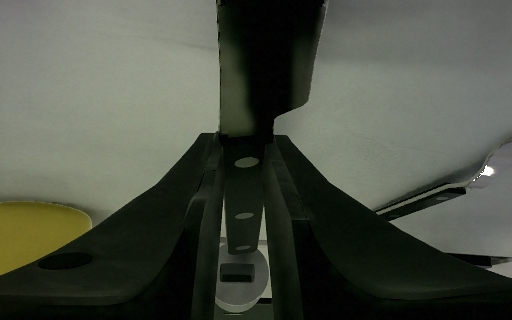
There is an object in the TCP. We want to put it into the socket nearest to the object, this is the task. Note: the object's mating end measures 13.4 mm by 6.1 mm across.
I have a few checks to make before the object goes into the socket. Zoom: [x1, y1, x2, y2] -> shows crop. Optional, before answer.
[180, 190, 280, 290]
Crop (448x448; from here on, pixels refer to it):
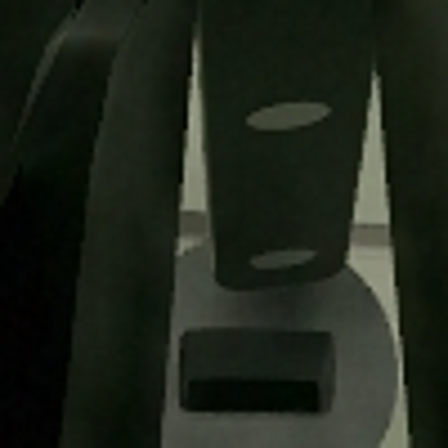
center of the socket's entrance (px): (257, 371)
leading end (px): (277, 263)
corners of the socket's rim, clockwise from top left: (179, 327), (335, 330), (334, 415), (176, 412)
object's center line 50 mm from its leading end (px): (283, 113)
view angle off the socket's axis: 8 degrees
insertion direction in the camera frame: [-0.05, 0.35, 0.94]
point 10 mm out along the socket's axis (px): (258, 356)

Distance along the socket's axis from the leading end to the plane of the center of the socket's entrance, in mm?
Unclear when looking along the axis: probably 0 to 10 mm. A look from the side would help.
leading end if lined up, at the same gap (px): (257, 369)
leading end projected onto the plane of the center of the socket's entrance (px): (276, 265)
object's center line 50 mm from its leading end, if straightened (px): (290, 148)

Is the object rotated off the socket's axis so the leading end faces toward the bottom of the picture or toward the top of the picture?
down

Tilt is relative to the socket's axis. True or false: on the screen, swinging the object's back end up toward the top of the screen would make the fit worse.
True

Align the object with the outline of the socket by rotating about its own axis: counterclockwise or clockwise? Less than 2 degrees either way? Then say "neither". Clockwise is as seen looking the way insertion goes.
clockwise

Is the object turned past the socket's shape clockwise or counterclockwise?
counterclockwise

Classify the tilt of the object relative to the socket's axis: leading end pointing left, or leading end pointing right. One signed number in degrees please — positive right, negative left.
1

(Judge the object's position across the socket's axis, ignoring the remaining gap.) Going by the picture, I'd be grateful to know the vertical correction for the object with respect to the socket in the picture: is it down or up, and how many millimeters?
Down, 10.6 mm

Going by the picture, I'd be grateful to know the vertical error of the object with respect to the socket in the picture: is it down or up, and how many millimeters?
Up, 10.6 mm

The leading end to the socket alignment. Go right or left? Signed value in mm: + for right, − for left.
-1.9

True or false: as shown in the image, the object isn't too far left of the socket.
True
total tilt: 3 degrees
